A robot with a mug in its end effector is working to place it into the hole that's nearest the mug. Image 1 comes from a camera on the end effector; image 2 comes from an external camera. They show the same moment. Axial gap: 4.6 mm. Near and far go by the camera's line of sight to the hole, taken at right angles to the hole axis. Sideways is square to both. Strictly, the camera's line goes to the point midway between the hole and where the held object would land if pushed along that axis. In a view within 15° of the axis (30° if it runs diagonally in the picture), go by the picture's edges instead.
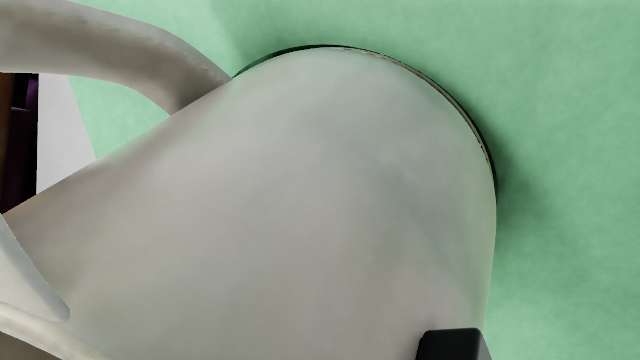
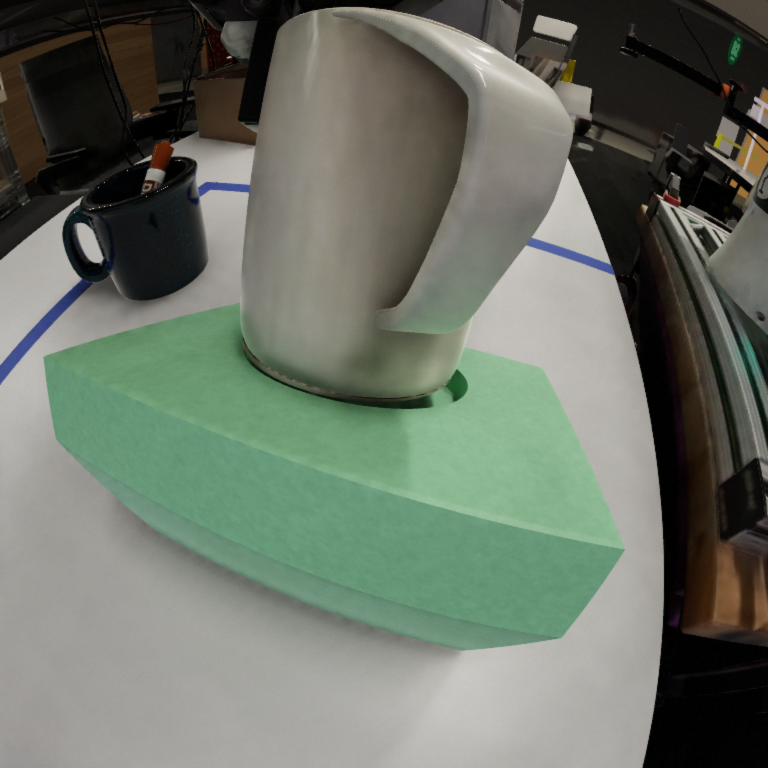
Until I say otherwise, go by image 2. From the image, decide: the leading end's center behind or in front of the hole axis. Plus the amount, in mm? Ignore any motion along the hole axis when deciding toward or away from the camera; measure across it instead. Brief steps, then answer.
Image 2: leading end at (349, 347), hole at (358, 358)
Image 1: leading end at (344, 189), hole at (339, 190)
Let g be the gap along the axis, d the offset away from image 2's camera, and s the offset to the right in image 2
s ≈ -3.8 mm
In image 2 it looks 3.6 mm out along the axis: 0.95 g + 0.3 d = 3.6
In image 1 it looks 1.1 mm across the axis (right is positive): 0.67 d - 0.75 s = 1.1
Solving: g = 4.6 mm, d = -2.6 mm
Answer: 2.6 mm in front
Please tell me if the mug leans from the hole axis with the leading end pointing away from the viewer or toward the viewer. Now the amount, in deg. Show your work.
If it were straight, the mug would be seen about 74° from end-on
It's seen about 68° from end-on
Its rear end leans 74 - 68 = 6° toward the viewer, so its leading end points away from the viewer
Answer: 6° away
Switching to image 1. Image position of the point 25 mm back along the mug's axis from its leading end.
(311, 239)
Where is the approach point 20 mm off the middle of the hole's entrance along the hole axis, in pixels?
(317, 234)
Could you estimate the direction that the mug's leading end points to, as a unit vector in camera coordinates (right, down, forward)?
[0.34, -0.44, 0.83]
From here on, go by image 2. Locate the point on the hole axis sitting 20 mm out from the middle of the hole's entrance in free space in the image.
(367, 306)
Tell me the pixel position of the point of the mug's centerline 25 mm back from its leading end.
(361, 279)
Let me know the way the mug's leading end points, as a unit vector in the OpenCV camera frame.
[-0.18, 0.87, 0.45]
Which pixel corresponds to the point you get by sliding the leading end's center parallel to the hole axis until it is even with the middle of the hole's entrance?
(347, 359)
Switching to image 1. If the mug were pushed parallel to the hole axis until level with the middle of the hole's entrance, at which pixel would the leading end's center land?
(349, 180)
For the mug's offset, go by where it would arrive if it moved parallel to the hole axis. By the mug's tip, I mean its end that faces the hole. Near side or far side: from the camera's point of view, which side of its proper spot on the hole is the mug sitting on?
Near side
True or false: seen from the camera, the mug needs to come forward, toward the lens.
False
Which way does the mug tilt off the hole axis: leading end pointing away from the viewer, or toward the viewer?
away
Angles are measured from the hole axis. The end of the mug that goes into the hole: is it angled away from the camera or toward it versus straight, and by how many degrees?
Away from the camera, 5°
